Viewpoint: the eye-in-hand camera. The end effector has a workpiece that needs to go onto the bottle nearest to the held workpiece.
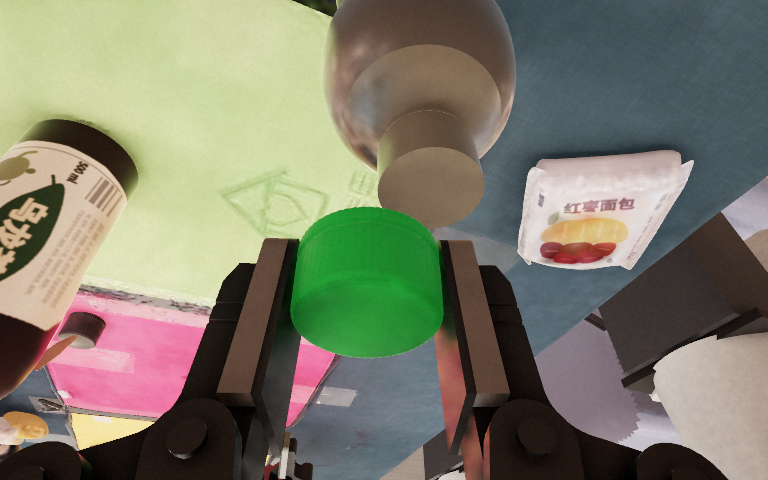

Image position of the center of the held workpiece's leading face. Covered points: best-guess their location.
[368, 255]
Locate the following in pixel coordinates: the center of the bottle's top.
[430, 191]
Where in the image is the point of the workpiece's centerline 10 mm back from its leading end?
[367, 292]
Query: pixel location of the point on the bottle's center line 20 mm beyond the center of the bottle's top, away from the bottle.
[438, 254]
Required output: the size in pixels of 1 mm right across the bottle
4.2
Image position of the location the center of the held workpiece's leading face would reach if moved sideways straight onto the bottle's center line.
[437, 243]
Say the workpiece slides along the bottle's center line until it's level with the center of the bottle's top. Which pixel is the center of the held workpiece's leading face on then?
[369, 203]
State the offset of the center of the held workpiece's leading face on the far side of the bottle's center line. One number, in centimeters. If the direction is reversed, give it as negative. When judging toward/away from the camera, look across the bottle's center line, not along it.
0.28
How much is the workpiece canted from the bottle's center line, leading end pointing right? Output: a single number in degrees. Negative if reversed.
0
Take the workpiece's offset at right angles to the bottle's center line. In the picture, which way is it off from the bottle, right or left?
left
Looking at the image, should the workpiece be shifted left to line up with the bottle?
No
